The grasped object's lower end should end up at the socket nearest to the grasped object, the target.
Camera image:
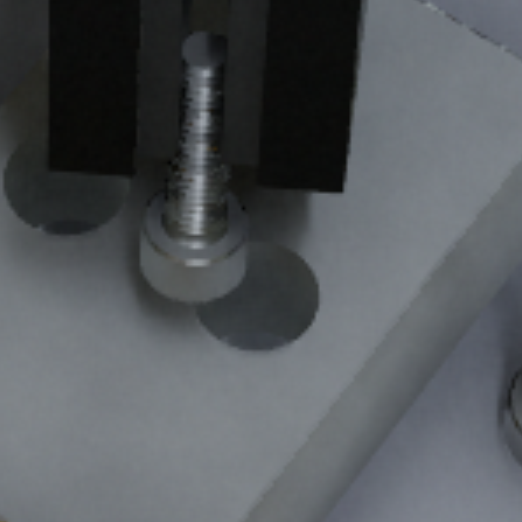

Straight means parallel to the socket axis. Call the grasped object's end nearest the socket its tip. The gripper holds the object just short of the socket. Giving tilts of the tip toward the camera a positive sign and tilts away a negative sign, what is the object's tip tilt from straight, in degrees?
+9°
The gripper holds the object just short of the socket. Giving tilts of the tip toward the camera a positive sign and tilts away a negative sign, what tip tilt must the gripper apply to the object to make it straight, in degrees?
-9°
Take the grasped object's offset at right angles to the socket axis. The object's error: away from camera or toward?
Toward the camera.
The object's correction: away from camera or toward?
Away from the camera.
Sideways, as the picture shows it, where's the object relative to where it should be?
Too far left
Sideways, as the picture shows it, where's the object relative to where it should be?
Too far left
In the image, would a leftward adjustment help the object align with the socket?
No
